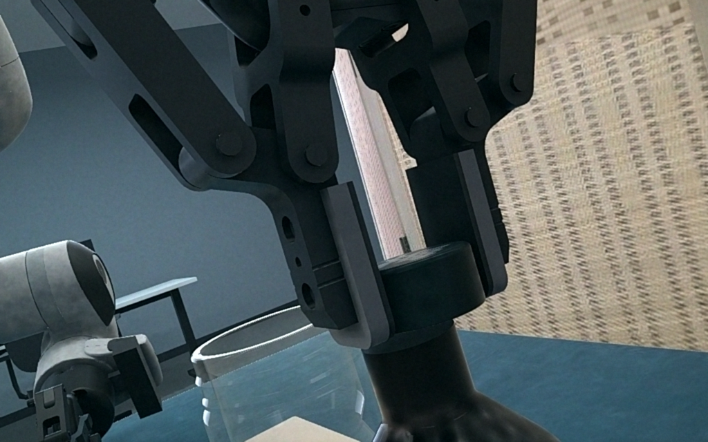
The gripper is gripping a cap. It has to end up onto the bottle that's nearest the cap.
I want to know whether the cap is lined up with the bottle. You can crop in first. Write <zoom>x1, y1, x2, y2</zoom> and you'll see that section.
<zoom>320, 192, 570, 442</zoom>
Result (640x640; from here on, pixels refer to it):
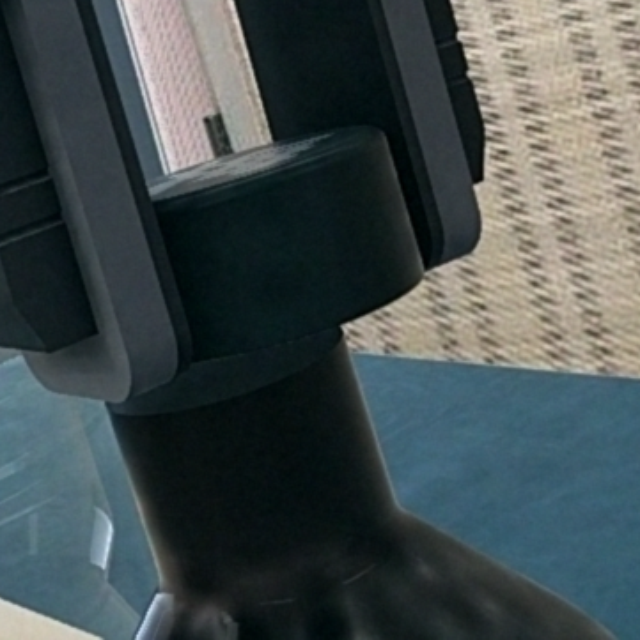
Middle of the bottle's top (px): x=222, y=365
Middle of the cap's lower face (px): x=274, y=314
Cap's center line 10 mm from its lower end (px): x=245, y=215
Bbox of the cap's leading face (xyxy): [128, 265, 425, 367]
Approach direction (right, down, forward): [0.31, 0.95, 0.05]
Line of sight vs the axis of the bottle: 76°
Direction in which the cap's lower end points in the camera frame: [0.29, 0.96, 0.01]
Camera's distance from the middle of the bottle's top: 15.5 cm
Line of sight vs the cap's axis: 79°
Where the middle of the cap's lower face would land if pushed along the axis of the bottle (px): x=284, y=343
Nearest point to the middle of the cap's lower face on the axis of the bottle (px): x=213, y=335
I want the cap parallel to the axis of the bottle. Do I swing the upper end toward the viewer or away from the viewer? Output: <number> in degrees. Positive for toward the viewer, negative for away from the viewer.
2
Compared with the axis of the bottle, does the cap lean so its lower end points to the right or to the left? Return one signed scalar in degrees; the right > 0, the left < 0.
-1
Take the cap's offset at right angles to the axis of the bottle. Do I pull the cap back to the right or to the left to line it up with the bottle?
left
